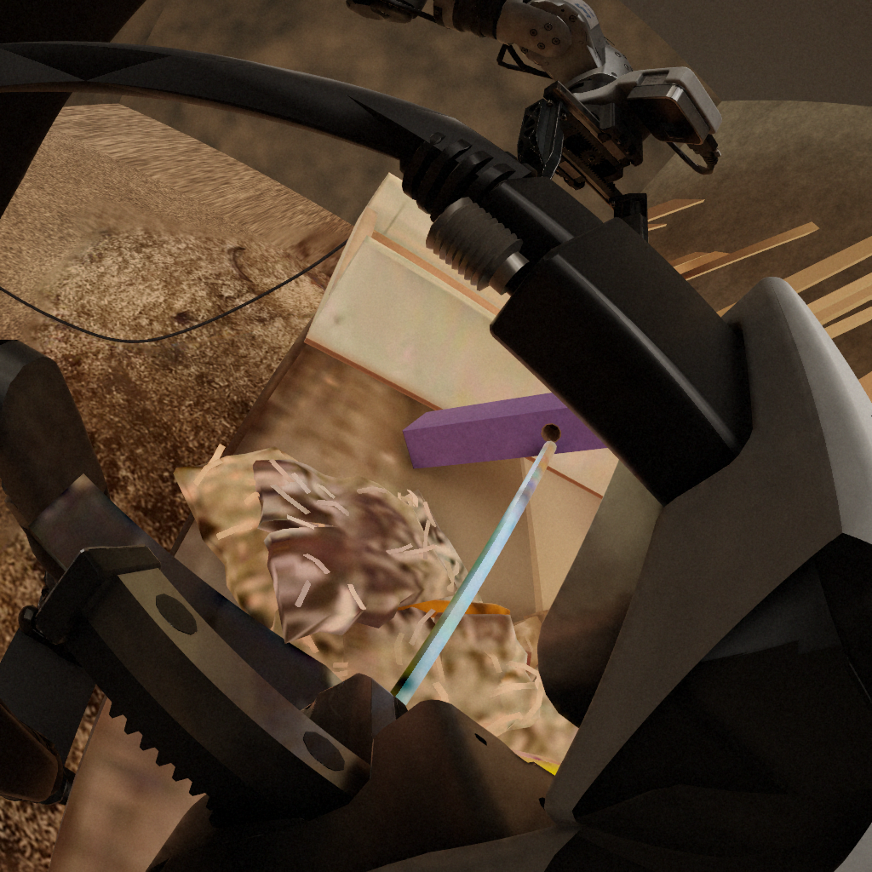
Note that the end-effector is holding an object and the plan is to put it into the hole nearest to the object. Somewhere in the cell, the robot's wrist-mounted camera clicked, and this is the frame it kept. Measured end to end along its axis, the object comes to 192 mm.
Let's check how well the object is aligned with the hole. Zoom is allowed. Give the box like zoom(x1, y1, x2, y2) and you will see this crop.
zoom(500, 390, 600, 490)
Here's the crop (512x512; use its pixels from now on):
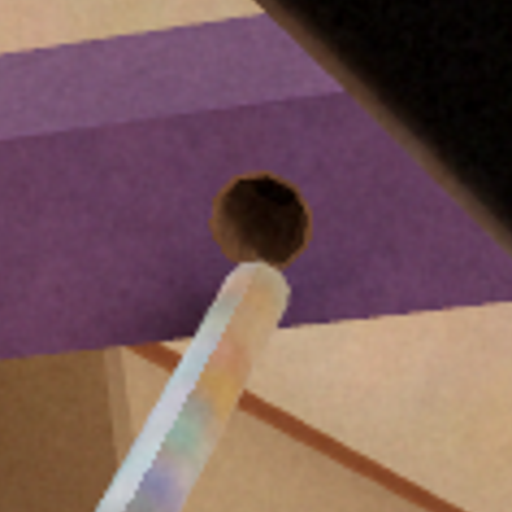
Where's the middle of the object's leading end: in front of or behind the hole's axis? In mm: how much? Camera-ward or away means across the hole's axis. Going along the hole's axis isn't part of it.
Behind, 5.3 mm
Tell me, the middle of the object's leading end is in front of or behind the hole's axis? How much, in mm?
Behind, 5.3 mm
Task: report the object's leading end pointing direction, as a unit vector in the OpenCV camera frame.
[0.45, -0.43, 0.78]
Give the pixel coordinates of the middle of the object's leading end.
(261, 283)
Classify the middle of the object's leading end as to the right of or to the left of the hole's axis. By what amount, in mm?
Right, 2.4 mm
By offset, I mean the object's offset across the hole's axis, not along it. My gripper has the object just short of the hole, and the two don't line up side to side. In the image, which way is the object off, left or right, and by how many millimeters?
Right, 2.4 mm
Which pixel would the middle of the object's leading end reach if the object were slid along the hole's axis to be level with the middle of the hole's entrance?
(264, 276)
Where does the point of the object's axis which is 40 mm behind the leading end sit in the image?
(147, 494)
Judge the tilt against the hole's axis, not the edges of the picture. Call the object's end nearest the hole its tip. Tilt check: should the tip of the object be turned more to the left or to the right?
left
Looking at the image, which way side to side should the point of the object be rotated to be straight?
Left
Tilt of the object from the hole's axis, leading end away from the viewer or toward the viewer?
Toward
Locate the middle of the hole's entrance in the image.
(261, 222)
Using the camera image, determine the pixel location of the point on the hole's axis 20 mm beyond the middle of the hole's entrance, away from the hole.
(230, 296)
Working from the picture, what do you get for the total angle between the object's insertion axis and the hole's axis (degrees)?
8.2°
